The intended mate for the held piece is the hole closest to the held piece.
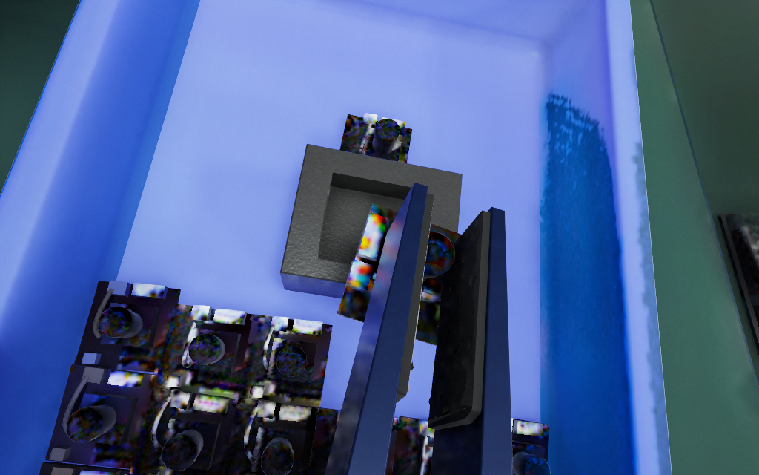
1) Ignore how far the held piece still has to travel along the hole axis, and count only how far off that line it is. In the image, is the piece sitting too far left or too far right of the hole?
Right
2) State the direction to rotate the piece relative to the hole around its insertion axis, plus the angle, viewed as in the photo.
counterclockwise, 8°
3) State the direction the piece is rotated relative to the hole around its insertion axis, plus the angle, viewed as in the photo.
clockwise, 8°
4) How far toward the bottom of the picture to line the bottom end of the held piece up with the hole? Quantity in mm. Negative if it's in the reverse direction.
-32.7
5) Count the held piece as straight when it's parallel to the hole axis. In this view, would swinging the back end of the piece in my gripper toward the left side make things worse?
No
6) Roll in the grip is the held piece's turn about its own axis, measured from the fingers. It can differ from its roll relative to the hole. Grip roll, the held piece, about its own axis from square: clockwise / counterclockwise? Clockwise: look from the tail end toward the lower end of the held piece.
Clockwise
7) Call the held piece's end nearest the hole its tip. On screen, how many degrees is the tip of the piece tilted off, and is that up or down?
4°, up
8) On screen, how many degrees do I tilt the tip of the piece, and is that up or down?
4°, down
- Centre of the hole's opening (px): [369, 222]
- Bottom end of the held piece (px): [408, 276]
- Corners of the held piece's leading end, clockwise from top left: [371, 205], [473, 241], [447, 349], [336, 314]
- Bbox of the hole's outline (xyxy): [315, 172, 419, 274]
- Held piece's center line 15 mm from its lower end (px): [421, 269]
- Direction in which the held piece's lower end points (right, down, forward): [-0.19, 0.23, 0.95]
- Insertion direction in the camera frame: [-0.16, 0.29, 0.94]
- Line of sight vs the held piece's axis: 17°
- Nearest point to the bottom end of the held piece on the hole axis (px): [385, 183]
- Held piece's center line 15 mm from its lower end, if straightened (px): [419, 265]
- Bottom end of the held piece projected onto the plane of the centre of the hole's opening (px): [387, 296]
